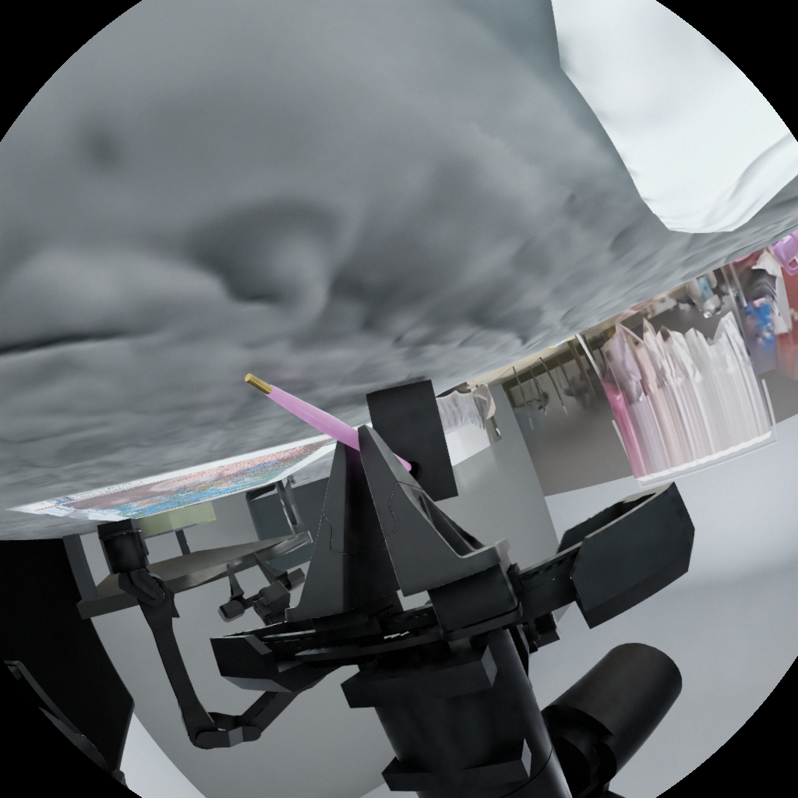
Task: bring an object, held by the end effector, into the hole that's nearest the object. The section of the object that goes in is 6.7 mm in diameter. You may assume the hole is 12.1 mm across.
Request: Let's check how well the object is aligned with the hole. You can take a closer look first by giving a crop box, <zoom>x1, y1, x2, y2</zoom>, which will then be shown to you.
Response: <zoom>360, 430, 460, 530</zoom>
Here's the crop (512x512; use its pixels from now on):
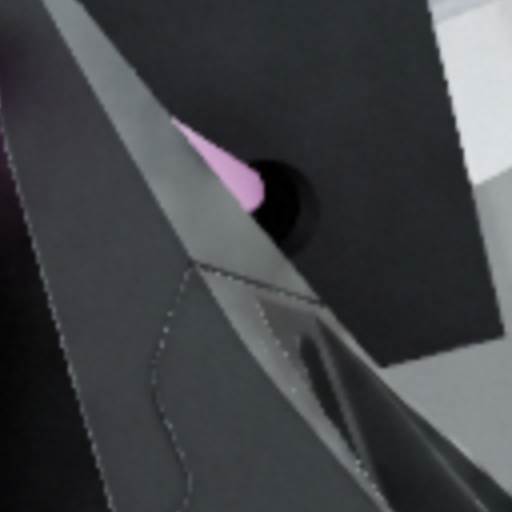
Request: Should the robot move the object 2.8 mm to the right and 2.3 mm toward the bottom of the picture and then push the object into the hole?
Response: Not yet. Tilt the object's back end 24.3 deg to the right and 12.3 deg toward the bottom of the picture, pivoting on its leading end. Then make that move, and guide it straight in.
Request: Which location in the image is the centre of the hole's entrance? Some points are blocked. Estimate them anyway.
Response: (267, 211)
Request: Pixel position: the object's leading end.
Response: (243, 192)
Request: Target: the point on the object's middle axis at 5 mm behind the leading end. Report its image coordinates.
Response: (227, 183)
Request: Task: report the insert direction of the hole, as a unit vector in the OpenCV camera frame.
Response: [-0.02, 0.19, 0.98]
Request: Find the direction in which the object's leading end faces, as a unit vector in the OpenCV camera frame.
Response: [0.40, 0.38, 0.84]
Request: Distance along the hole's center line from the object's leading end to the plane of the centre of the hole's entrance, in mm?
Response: Unclear from nearly end-on: about 0 to 15 mm. A side view would help.
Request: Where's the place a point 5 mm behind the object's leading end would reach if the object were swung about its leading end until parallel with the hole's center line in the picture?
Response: (245, 192)
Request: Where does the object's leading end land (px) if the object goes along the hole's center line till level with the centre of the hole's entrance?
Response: (243, 191)
